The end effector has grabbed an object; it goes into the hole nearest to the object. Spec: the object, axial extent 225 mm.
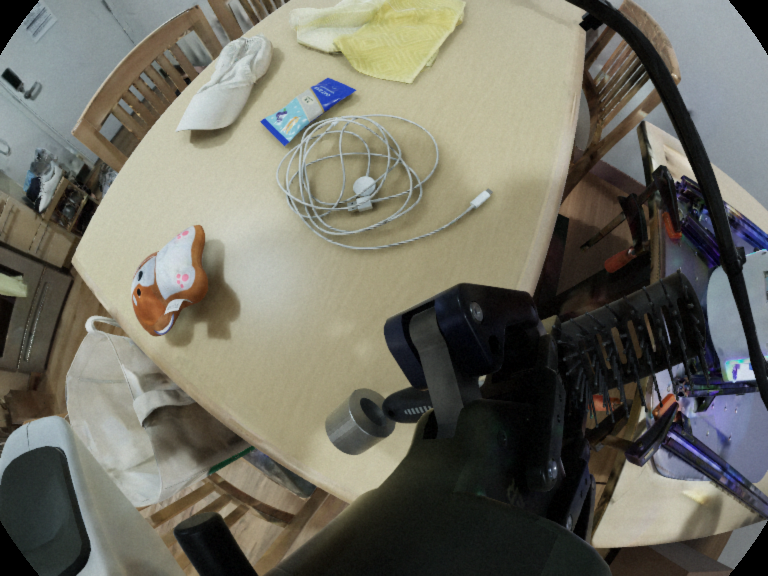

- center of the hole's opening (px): (373, 412)
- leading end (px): (384, 411)
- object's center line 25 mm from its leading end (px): (407, 406)
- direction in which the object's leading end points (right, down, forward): [-0.69, 0.39, 0.60]
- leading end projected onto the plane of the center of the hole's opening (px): (382, 412)

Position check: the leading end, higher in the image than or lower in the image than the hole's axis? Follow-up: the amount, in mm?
5 mm lower

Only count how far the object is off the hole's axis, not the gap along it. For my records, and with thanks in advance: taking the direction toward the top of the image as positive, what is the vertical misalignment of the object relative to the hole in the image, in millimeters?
-5 mm

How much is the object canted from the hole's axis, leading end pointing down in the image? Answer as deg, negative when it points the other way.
-19

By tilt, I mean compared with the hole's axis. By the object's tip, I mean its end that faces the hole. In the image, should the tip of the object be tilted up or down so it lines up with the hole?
down

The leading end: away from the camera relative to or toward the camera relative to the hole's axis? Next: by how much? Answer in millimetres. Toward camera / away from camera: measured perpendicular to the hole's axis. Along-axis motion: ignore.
8 mm away

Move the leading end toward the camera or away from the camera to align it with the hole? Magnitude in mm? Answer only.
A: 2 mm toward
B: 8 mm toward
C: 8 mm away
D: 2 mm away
B

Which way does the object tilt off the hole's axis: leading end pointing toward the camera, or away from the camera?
away
